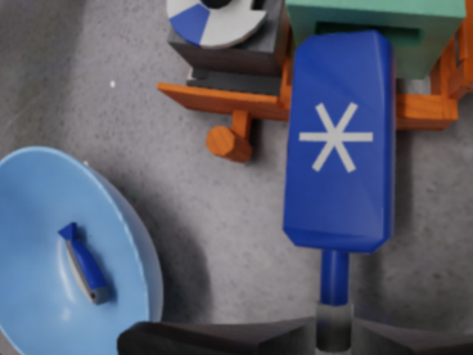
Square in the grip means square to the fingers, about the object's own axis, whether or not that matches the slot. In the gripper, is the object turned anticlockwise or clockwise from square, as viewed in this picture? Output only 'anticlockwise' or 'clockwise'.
anticlockwise
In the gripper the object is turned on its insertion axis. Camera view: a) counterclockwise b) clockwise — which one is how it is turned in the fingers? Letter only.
a
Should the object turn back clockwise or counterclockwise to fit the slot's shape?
clockwise
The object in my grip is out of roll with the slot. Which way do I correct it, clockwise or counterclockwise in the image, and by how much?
Clockwise, by 19°.
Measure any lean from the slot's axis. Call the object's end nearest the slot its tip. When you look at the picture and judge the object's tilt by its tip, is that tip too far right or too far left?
The tip is too far left.
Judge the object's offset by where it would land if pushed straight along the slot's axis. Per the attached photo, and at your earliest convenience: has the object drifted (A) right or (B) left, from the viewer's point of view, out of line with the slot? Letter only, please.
B
